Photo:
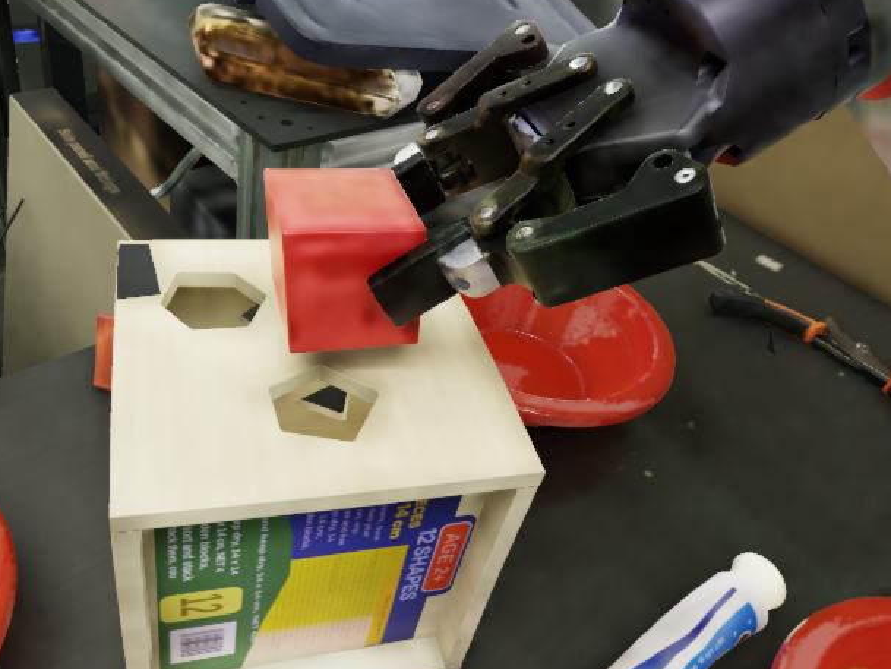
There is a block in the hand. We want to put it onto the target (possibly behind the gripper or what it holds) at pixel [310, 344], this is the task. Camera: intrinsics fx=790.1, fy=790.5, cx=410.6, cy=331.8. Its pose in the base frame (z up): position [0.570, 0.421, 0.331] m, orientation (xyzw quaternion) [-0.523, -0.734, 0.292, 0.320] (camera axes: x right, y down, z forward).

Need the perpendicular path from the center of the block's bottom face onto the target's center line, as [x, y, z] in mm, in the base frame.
[7.1, -8.7, 0.0]

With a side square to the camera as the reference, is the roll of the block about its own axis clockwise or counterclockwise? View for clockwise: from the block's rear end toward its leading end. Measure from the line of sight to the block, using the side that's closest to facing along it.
counterclockwise

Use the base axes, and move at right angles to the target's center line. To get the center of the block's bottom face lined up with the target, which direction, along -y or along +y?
-y

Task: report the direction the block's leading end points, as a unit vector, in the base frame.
[-0.01, 0.02, -1.00]

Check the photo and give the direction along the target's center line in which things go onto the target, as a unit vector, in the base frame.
[0.00, 0.00, -1.00]

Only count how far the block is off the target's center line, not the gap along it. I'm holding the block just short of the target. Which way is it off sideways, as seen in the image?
Right.

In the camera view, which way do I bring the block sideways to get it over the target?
To the left

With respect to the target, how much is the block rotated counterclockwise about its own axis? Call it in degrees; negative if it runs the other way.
1

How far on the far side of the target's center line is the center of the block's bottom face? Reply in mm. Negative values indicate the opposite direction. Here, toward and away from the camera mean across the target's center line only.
4.6

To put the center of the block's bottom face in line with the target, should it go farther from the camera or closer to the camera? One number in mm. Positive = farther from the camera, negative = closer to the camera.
-4.6

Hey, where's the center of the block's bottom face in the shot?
[342, 309]

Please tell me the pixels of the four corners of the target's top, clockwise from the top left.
[114, 239], [434, 237], [550, 472], [107, 519]

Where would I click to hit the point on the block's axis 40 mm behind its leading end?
[353, 218]

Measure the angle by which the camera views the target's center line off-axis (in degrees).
49 deg

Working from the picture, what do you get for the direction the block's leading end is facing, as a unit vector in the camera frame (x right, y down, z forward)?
[-0.14, 0.76, 0.63]

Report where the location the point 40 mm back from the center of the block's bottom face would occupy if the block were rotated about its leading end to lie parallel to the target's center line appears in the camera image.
[355, 218]

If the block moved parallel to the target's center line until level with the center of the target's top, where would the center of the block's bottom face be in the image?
[338, 339]
